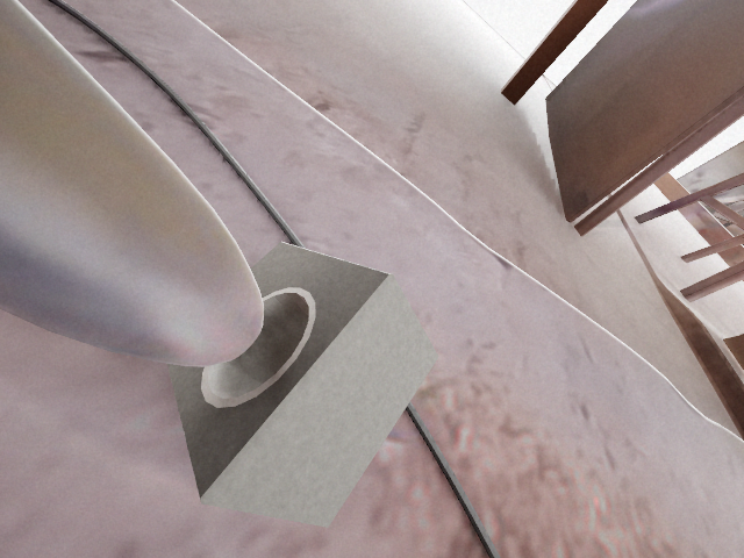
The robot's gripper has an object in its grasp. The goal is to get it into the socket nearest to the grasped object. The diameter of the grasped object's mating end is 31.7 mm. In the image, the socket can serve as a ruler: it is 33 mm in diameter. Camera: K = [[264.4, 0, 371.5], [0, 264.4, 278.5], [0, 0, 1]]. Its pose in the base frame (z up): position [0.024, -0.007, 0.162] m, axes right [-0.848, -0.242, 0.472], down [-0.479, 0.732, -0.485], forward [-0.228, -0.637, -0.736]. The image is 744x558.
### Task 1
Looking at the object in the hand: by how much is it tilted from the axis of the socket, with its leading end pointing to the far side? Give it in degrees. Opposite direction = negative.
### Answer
-7
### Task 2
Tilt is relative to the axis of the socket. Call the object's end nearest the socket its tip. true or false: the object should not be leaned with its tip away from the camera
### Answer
false
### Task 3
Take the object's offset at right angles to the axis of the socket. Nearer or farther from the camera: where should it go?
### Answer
farther
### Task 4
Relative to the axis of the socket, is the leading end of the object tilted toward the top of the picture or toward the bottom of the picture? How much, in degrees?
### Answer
1 deg down
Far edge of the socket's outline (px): [236, 322]
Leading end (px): [242, 339]
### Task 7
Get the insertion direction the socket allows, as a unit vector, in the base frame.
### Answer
[-0.82, 0.00, -0.57]
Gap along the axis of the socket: 0.9 cm
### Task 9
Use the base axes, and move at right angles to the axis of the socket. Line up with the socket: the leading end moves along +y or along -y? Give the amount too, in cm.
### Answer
0.6 cm -y
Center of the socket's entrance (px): [258, 338]
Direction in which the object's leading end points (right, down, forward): [0.50, 0.70, 0.51]
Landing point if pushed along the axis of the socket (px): [267, 357]
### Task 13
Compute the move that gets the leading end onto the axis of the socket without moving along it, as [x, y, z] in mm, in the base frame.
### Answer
[4.4, -5.8, -6.3]
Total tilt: 7 deg
